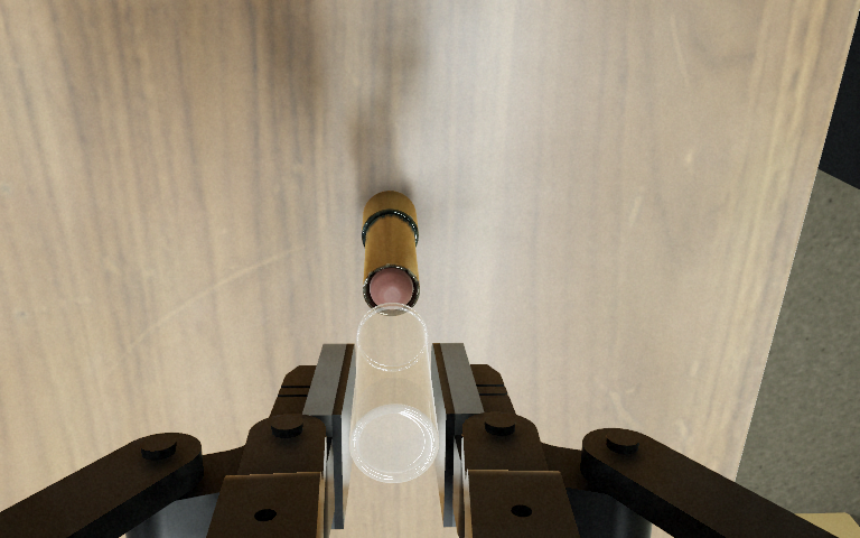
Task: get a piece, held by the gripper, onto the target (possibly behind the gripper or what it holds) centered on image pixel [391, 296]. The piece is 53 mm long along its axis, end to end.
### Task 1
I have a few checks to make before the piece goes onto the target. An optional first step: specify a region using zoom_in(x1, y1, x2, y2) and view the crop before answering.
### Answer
zoom_in(340, 280, 490, 430)
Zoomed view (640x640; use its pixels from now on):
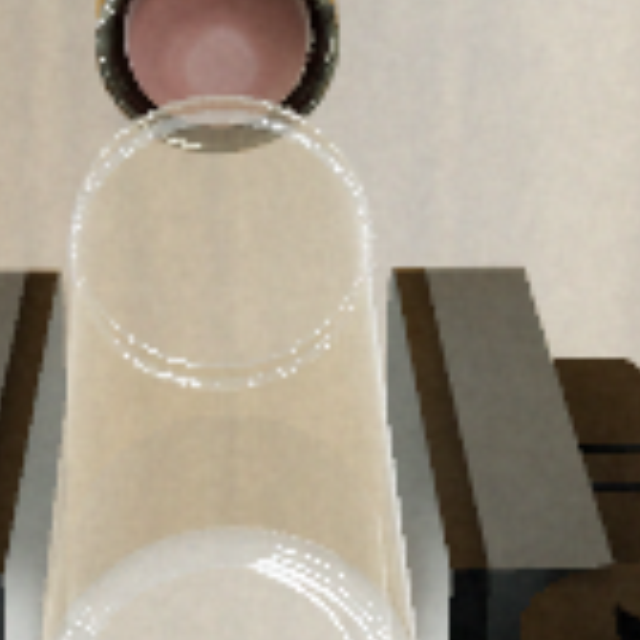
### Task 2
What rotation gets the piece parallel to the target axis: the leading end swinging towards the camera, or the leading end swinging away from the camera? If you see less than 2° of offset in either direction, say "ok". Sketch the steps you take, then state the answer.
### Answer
If it were straight, the piece would be seen about 29° from end-on
It's seen about 24° from end-on
Its rear end leans 29 - 24 = 5° towards the camera, so its leading end points away from the camera
Final answer: Towards
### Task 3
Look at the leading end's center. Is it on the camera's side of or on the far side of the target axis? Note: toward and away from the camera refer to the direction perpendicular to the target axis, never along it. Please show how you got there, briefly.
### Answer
Leading end at (221, 232), target at (218, 68)
Gap along the axis ≈ 3.0 mm
Pushed straight on, it lands at (220, 208)
Its miss has a component of 140.0 px away from the camera
Scale that way ≈ 14.59 px/mm
Offset = 140.0 / 14.59 = 9.6 mm
Final answer: Far side
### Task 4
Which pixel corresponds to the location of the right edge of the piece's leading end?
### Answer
(370, 229)
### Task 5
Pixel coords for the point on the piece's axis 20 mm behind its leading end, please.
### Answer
(223, 379)
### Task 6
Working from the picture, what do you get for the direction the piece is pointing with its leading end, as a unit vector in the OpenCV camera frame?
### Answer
[-0.06, -0.31, 0.95]
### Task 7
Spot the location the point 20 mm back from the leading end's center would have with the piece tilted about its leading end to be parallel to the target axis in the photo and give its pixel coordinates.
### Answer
(225, 410)
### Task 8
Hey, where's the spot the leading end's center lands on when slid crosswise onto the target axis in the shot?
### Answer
(218, 91)
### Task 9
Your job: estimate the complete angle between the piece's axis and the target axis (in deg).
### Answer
5
